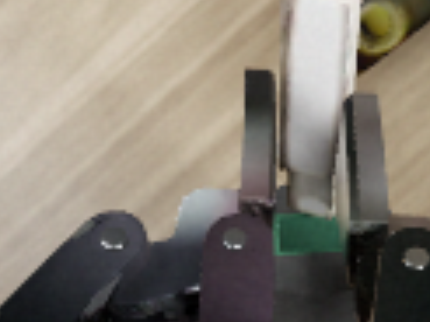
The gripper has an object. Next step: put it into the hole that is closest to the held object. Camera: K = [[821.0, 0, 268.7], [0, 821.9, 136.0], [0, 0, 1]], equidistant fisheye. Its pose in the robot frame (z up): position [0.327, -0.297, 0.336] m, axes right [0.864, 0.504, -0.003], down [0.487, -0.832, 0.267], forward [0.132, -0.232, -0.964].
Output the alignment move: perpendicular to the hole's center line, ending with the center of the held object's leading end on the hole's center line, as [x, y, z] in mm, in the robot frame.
[1.3, 0.7, 0.2]
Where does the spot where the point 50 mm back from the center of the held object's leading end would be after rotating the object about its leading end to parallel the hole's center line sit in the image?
(311, 22)
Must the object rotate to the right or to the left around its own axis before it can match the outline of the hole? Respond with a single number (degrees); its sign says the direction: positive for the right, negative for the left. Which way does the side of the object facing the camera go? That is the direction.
24.0
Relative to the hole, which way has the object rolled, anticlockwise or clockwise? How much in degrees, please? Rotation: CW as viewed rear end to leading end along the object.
clockwise, 24.0°
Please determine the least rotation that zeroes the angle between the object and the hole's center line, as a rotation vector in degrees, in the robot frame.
[0, -1, 2]
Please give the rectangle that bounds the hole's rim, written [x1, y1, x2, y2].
[278, 215, 358, 251]
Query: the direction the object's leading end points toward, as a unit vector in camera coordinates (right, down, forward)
[-0.01, 0.78, 0.63]
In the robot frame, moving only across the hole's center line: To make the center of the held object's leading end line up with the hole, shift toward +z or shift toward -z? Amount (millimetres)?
+z, 0.2 mm
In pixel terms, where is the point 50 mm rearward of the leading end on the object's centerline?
(321, 25)
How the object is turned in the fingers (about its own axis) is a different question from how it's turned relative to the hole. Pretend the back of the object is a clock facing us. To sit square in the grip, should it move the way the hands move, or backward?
It should move backward, 21.4°.
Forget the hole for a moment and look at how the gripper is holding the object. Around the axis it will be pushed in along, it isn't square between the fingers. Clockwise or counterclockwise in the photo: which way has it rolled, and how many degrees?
clockwise, 21.4 degrees
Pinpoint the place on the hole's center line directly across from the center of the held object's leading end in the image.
(318, 208)
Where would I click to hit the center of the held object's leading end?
(311, 208)
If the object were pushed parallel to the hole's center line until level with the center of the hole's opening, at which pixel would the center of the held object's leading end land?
(311, 232)
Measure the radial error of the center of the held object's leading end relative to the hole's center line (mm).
1.5 mm
